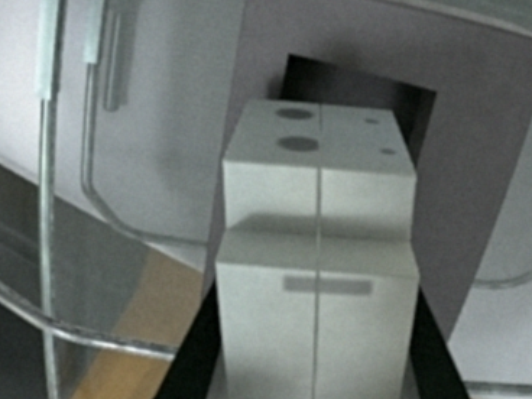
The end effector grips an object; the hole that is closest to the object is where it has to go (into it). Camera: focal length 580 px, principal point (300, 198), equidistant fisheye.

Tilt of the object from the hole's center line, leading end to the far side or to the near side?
near side

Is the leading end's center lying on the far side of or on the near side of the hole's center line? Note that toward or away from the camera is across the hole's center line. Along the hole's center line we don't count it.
far side

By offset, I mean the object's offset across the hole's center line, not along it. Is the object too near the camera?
No

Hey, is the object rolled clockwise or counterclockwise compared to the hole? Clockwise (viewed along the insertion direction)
counterclockwise

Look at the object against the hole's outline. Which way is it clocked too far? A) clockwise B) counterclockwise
B

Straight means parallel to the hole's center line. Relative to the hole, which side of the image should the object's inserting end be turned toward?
Left

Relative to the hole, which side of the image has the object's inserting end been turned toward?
Right

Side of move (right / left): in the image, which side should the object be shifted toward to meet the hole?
Right

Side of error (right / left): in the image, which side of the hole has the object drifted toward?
Left
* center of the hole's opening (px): (333, 206)
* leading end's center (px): (317, 229)
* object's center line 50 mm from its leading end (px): (314, 377)
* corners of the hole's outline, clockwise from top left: (287, 52), (440, 82), (367, 326), (240, 311)
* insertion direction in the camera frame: [-0.05, -0.44, 0.90]
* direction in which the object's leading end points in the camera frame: [0.03, -0.50, 0.87]
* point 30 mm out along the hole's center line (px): (346, 270)
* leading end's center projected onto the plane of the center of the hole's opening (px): (315, 216)
